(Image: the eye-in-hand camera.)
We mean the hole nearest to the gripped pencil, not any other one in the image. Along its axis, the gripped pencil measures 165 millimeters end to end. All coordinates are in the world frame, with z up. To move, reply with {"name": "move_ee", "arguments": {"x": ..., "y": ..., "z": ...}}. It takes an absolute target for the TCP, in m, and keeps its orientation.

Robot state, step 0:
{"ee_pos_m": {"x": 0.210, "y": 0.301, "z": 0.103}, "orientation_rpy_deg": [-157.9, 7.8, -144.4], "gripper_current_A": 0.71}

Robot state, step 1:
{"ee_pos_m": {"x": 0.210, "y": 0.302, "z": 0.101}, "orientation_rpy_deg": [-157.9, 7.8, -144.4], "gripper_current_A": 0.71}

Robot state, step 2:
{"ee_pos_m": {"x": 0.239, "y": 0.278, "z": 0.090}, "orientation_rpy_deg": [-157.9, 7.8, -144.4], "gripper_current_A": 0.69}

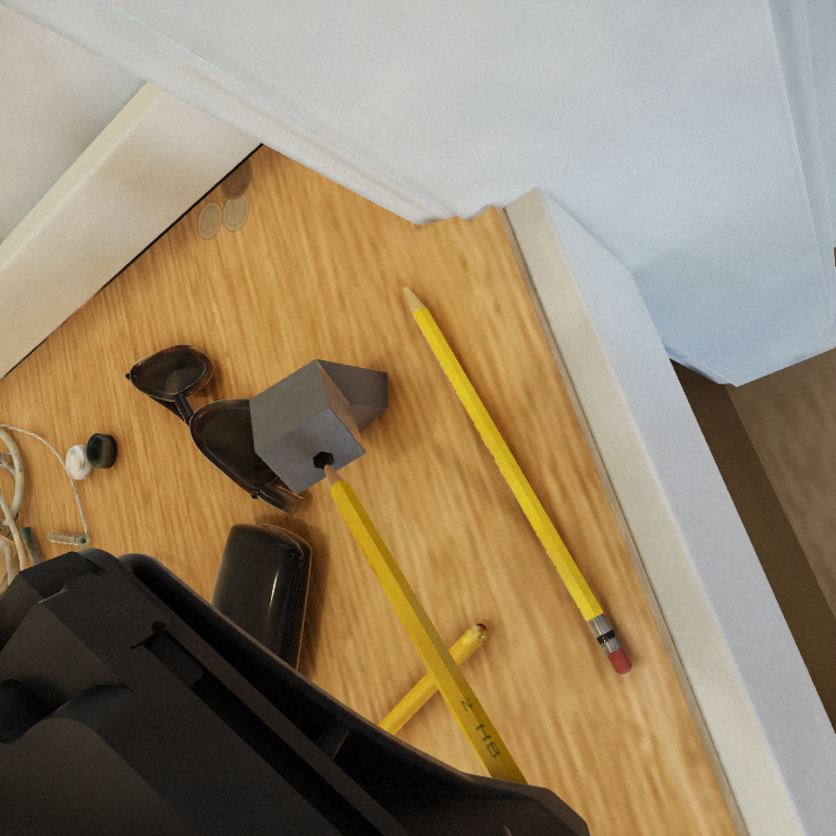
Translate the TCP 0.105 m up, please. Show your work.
Now at {"x": 0.239, "y": 0.278, "z": 0.090}
Move by {"x": 0.000, "y": 0.000, "z": 0.105}
x: 0.239 + 0.000 = 0.239
y: 0.278 + 0.000 = 0.278
z: 0.090 + 0.105 = 0.195
Answer: {"name": "move_ee", "arguments": {"x": 0.239, "y": 0.278, "z": 0.195}}
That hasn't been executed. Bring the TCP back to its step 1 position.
{"name": "move_ee", "arguments": {"x": 0.210, "y": 0.302, "z": 0.101}}
